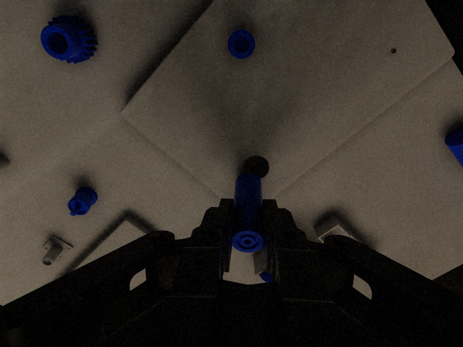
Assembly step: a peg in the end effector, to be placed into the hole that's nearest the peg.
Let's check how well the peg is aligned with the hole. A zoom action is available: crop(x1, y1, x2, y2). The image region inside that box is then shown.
crop(180, 150, 320, 290)
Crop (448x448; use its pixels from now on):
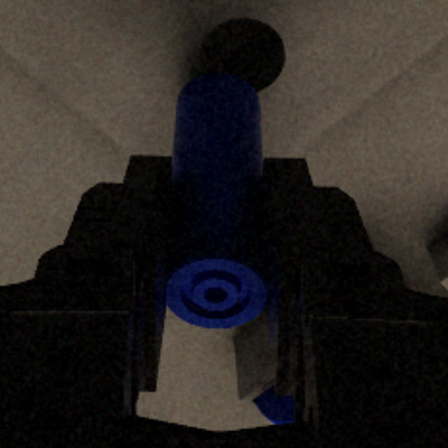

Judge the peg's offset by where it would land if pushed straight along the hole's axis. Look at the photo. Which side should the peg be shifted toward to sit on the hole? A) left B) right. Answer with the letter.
B

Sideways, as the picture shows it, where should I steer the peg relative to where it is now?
Further right

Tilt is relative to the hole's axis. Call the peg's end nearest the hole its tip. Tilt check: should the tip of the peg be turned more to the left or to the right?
left

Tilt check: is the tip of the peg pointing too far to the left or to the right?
right

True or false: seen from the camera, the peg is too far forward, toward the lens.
False

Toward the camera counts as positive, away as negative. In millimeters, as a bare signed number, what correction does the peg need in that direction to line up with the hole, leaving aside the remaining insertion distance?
7.1

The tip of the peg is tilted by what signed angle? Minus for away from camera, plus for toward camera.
+5°

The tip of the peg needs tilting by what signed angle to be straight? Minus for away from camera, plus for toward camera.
-5°
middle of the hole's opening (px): (241, 57)
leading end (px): (218, 105)
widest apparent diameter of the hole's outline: 87 px
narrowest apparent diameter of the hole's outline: 76 px
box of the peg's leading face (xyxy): [176, 70, 260, 138]
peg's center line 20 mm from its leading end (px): (217, 172)
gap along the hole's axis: 5.2 mm
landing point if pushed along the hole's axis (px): (216, 92)
